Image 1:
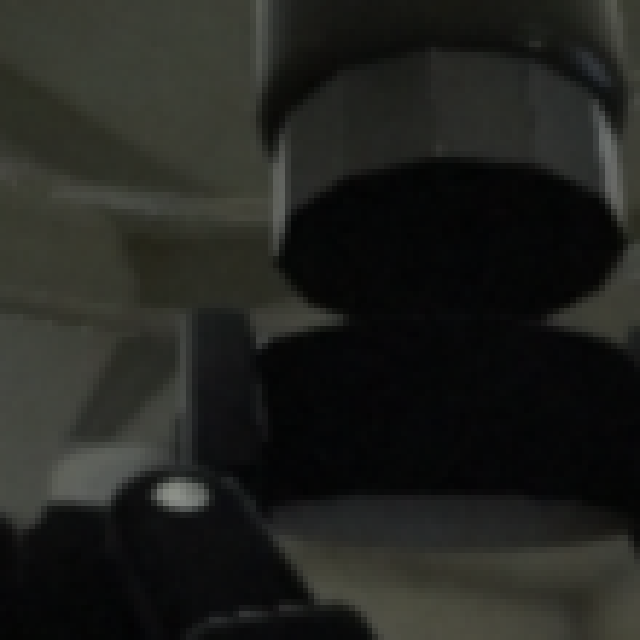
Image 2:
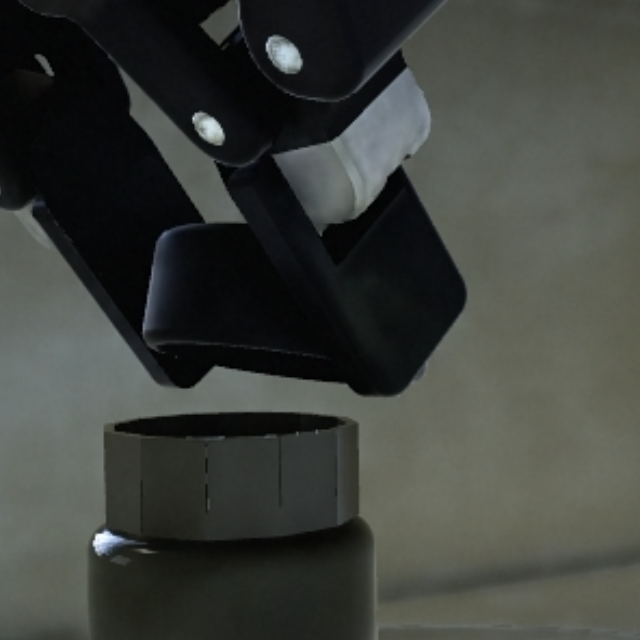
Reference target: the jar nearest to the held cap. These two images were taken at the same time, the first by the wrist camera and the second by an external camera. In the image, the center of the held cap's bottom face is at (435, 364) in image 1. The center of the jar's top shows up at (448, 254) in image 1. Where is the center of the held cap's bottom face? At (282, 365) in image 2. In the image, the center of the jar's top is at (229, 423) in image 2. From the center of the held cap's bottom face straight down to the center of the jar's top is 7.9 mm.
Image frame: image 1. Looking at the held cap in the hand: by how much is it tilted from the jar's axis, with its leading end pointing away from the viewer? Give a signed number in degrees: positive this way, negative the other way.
-12
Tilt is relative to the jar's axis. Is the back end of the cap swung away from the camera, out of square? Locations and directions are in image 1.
Yes
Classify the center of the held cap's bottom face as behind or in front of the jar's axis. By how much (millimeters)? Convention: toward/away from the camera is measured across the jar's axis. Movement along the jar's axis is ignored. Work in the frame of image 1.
Behind, 9.9 mm
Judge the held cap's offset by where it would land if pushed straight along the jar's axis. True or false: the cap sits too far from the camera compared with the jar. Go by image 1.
True
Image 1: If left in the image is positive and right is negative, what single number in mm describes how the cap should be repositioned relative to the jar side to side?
-2.1 mm
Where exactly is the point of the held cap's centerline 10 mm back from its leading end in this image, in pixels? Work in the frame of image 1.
(438, 457)
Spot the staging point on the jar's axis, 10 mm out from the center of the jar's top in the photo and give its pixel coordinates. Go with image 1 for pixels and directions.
(454, 338)
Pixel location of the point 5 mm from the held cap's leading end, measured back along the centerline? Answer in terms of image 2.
(287, 333)
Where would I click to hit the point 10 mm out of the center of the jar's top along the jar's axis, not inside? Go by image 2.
(228, 354)
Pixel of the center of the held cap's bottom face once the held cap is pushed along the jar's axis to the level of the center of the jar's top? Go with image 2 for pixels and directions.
(283, 418)
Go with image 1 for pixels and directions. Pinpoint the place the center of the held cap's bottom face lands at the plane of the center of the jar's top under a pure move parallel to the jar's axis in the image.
(432, 300)
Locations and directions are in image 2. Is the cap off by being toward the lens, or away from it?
Away from the lens, 6.3 mm.
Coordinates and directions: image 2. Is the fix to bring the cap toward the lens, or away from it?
Toward the lens, 6.3 mm.
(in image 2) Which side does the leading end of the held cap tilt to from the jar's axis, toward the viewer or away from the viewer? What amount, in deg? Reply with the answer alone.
Toward, 9 deg
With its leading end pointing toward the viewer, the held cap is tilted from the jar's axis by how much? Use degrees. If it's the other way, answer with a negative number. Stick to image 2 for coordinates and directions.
+9
